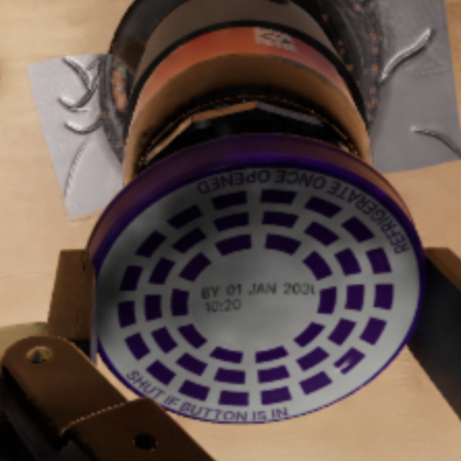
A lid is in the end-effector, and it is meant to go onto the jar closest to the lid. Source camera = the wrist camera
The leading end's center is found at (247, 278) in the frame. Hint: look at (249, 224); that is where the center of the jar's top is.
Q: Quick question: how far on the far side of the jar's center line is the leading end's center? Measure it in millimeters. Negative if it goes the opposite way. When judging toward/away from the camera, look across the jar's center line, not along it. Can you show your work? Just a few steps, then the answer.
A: Leading end at (247, 278), jar at (249, 224)
Gap along the axis ≈ 40.7 mm
Pushed straight on, it lands at (241, 199)
Its miss has a component of 26.2 px nearer to the camera
Scale that way ≈ 3.68 px/mm
Offset = 26.2 / 3.68 = 7.1 mm
=> -7.1
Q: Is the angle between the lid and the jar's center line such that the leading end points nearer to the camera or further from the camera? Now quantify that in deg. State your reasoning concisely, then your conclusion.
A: If it were straight, the lid would be seen about 29° from end-on
It's seen about 40° from end-on
Its tail end leans 40 - 29 = 11° further from the camera, so its leading end points nearer to the camera
=> nearer, 11 degrees
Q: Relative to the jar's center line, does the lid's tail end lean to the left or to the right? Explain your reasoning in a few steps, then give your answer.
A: Leading end at (247, 278)
10 mm back along its center line: (256, 311)
If it were straight, that would be at (250, 304)
The difference has a component of 5.3 px to the right
At about 5.34 px/mm, that's 5.3 / 5.34 = 1.0 mm
Its tail end leans asin(1.0 / 10) = 6° that way, so its leading end points to the left
=> right
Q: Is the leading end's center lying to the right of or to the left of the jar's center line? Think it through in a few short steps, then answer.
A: Leading end at (247, 278), jar at (249, 224)
Gap along the axis ≈ 40.7 mm
Pushed straight on, it lands at (241, 199)
Its miss has a component of 6.5 px to the left
Scale that way ≈ 4.07 px/mm
Offset = 6.5 / 4.07 = 1.6 mm
=> left
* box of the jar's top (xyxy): [129, 108, 375, 329]
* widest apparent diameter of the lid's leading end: 339 px
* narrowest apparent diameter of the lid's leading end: 264 px
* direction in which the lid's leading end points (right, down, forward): [0.00, -0.49, 0.87]
